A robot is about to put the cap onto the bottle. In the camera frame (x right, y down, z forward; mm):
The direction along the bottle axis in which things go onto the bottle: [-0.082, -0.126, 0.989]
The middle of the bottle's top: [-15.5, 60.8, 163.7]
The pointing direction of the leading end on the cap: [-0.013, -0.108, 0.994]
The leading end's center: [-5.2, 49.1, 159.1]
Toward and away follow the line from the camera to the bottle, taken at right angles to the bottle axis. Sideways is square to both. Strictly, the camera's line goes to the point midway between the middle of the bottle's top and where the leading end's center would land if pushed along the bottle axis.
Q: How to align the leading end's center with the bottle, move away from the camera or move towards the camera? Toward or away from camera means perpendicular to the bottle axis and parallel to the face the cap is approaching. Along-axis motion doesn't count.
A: Away

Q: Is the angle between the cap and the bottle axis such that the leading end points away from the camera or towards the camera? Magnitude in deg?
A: Away, 1°

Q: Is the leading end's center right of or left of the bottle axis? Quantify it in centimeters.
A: Right, 1.04 cm

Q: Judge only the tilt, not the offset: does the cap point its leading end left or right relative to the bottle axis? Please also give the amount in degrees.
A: Right, 4°
